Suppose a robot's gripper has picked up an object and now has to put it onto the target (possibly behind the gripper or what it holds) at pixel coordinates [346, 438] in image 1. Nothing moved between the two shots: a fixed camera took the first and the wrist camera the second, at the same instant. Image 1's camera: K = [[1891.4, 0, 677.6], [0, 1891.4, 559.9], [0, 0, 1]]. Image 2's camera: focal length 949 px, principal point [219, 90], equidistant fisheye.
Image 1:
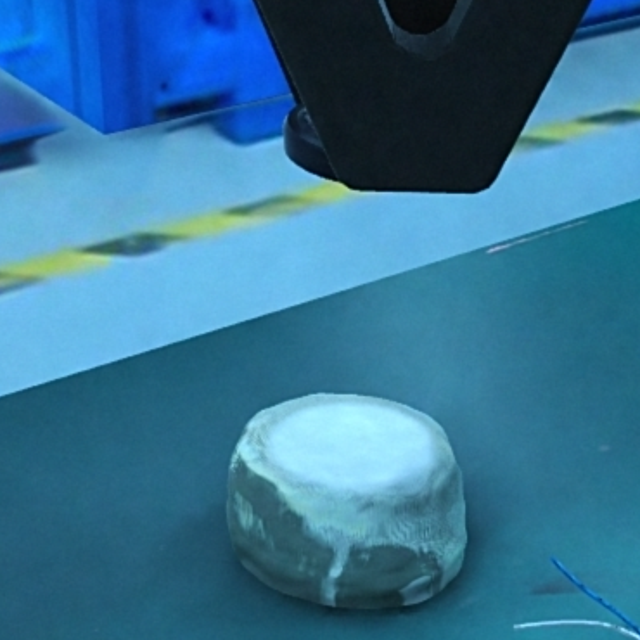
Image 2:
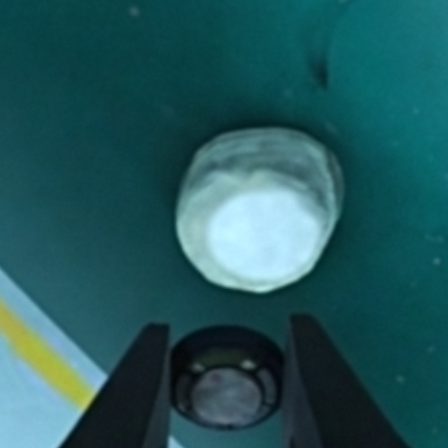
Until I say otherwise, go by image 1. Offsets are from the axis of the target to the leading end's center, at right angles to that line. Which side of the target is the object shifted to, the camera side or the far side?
The far side, 5 mm.

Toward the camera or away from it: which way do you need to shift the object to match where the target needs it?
Toward

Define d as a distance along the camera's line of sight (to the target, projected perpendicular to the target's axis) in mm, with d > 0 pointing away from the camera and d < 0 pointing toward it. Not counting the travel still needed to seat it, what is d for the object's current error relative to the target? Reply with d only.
5

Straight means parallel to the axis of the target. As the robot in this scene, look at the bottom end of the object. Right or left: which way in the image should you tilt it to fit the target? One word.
right

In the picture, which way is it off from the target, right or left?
right

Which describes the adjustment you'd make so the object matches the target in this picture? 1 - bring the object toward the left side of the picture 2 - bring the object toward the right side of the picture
1

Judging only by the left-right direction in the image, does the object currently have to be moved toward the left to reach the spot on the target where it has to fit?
Yes
